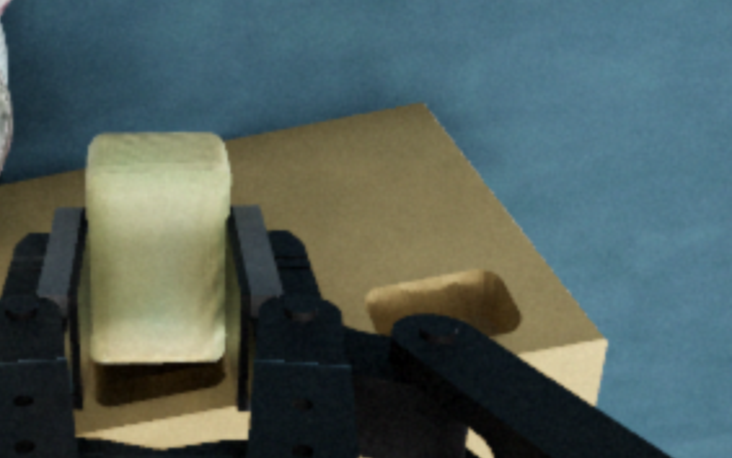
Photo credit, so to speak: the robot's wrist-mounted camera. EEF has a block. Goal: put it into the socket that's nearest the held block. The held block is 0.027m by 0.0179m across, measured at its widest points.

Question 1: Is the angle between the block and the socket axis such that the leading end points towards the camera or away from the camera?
Towards

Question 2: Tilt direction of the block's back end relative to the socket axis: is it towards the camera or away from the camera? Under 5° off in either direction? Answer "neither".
Away

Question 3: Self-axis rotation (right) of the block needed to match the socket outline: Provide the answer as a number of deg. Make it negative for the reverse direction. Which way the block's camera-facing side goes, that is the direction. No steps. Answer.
7

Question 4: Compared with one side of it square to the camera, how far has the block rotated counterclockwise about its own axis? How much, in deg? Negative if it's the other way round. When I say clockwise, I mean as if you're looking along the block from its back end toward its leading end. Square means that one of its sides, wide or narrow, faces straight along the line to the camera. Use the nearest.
2

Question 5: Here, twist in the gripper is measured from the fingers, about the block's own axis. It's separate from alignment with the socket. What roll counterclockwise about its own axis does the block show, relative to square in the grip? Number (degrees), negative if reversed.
1

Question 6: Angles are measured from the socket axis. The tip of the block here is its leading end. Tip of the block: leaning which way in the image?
Left

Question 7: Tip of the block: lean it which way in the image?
Right
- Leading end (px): (157, 348)
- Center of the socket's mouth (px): (158, 362)
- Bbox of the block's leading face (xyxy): [92, 328, 222, 369]
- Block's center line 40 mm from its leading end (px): (156, 158)
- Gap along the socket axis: 0.004 m
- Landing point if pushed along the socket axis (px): (160, 362)
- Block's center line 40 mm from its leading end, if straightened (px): (130, 186)
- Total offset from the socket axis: 0.000 m
